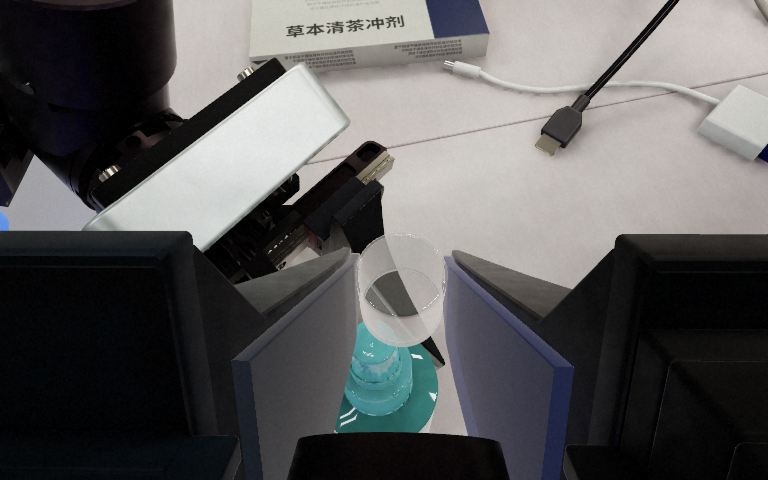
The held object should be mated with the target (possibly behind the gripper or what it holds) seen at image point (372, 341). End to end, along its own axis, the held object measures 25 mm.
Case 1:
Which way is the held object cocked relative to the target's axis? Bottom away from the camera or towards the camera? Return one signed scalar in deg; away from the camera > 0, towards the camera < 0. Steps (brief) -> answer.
Bottom at (401, 306)
20 mm back along its center line: (401, 280)
If it were straight, that would be at (401, 269)
The difference has a component of 10.5 px towards the camera
At about 4.12 px/mm, that's 10.5 / 4.12 = 2.5 mm
Its top leans asin(2.5 / 20) = 7° that way, so its bottom points away from the camera
Answer: 7
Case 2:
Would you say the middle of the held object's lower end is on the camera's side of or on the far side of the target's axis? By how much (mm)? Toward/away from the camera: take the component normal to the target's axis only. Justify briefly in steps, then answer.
Bottom at (401, 306), target at (372, 341)
Gap along the axis ≈ 28.8 mm
Pushed straight on, it lands at (402, 344)
Its miss has a component of 6.2 px towards the camera
Scale that way ≈ 3.17 px/mm
Offset = 6.2 / 3.17 = 2.0 mm
Answer: Camera's side, 2.0 mm
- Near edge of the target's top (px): (374, 364)
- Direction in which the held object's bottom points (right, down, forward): [0.03, 0.40, 0.91]
